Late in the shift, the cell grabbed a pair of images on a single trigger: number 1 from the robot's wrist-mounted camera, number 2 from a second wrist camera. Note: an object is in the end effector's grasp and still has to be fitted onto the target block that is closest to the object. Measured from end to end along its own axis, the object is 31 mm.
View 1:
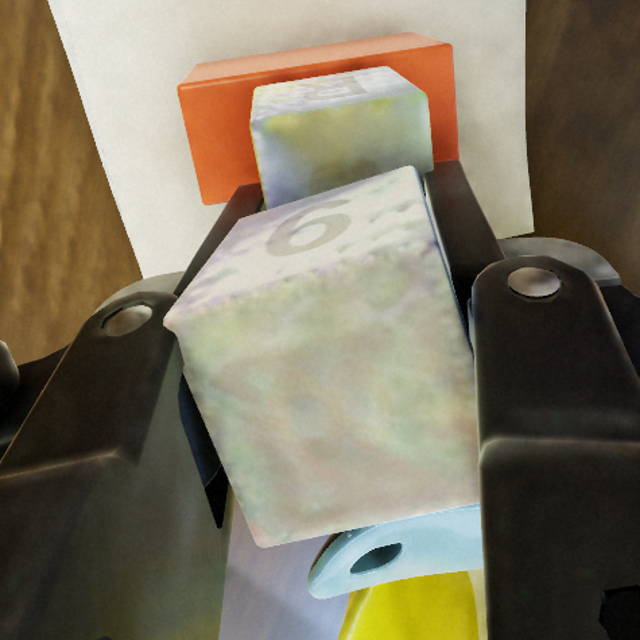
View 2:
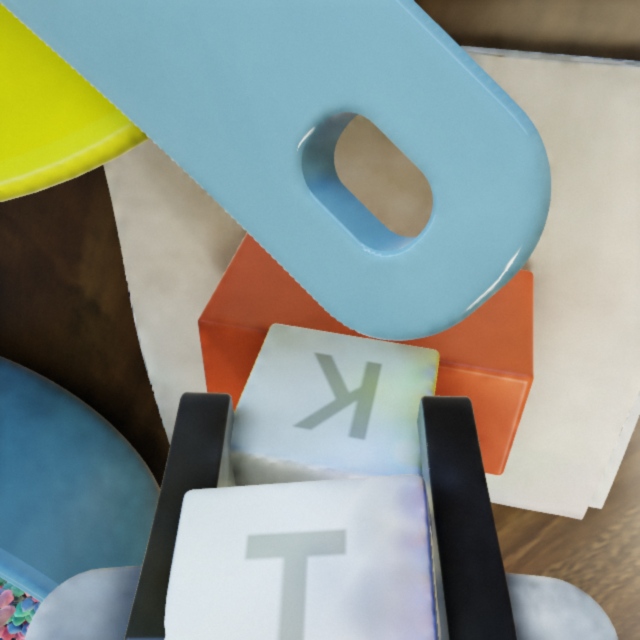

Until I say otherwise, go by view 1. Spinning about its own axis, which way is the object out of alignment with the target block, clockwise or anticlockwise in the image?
It's out anticlockwise.

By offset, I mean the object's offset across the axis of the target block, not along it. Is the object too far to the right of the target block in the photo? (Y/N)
N

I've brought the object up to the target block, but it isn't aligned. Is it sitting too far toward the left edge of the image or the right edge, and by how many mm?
The left edge, 4.6 mm

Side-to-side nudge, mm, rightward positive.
4.6 mm

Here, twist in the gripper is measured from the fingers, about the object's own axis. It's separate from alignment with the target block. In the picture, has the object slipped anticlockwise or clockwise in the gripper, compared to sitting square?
anticlockwise

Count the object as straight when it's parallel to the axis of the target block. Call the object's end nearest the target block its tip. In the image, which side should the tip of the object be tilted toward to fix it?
Left

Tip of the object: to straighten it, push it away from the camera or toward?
Toward

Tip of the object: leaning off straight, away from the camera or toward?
Away

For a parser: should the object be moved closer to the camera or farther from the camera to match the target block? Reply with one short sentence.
It should be moved closer to the camera.

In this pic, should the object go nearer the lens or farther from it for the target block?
Nearer
